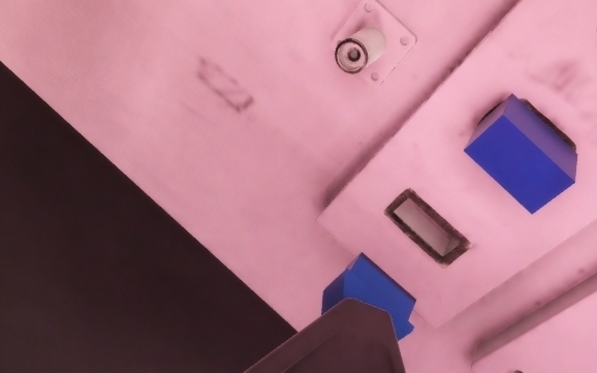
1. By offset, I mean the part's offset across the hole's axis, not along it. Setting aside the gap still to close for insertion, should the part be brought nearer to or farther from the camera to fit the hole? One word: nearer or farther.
nearer
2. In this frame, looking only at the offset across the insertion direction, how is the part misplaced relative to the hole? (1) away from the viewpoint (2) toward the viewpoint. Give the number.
1
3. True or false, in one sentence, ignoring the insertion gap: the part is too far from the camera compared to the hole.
True, it is too far from the camera.
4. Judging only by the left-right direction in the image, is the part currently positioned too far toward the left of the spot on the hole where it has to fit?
Yes
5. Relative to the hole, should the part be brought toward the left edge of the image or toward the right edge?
It should be brought toward the right edge.
